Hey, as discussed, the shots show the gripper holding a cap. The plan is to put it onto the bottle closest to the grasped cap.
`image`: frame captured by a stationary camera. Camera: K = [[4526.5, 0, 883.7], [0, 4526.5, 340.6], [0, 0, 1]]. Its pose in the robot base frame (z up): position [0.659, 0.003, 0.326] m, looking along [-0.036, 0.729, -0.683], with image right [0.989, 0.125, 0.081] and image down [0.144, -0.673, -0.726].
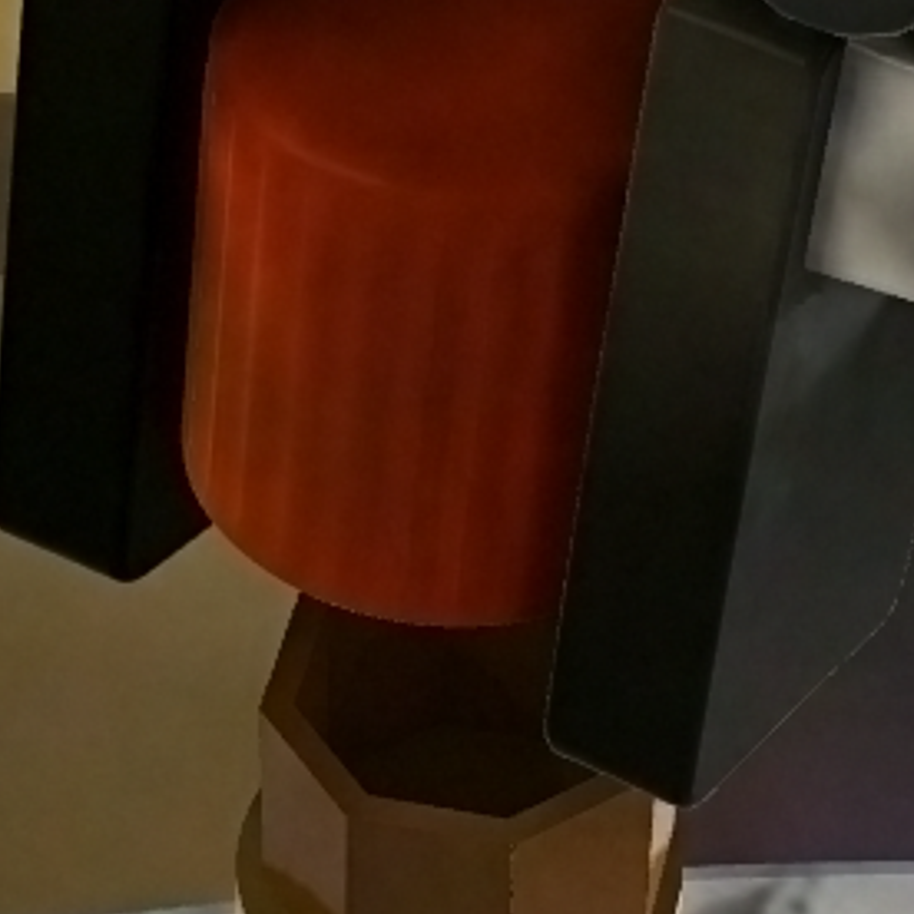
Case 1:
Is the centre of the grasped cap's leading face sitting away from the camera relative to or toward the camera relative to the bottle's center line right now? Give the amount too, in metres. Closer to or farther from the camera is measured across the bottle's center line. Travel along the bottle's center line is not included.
Away, 0.0050 m
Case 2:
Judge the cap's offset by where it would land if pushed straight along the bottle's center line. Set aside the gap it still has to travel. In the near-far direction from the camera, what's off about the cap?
It's too far from the camera.
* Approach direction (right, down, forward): [-0.08, 0.73, 0.68]
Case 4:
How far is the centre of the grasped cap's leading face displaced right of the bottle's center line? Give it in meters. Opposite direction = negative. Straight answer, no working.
-0.0015
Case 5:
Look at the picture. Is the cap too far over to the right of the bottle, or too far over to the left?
left
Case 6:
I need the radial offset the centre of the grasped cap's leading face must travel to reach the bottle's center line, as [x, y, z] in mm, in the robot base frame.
[2.3, -4.7, 0.0]
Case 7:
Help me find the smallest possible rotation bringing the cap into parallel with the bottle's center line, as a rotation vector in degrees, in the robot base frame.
[4, -1, 0]
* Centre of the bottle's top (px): [473, 680]
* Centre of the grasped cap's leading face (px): [445, 446]
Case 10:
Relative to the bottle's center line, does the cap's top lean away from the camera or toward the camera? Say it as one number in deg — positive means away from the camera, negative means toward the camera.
4
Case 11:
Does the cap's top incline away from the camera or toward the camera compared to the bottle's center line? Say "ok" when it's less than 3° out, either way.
Away
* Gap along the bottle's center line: 0.0095 m
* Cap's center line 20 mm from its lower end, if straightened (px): [452, 95]
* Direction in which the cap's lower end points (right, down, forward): [-0.10, 0.77, 0.62]
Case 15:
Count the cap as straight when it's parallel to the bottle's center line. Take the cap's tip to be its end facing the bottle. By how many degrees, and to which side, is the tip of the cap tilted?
2° to the left
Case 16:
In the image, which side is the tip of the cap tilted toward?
Left
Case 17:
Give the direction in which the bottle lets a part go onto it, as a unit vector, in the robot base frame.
[0.00, 0.00, -1.00]
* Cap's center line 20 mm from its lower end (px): [466, 73]
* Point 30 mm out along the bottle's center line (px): [487, 168]
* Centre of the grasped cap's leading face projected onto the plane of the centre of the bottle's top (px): [442, 596]
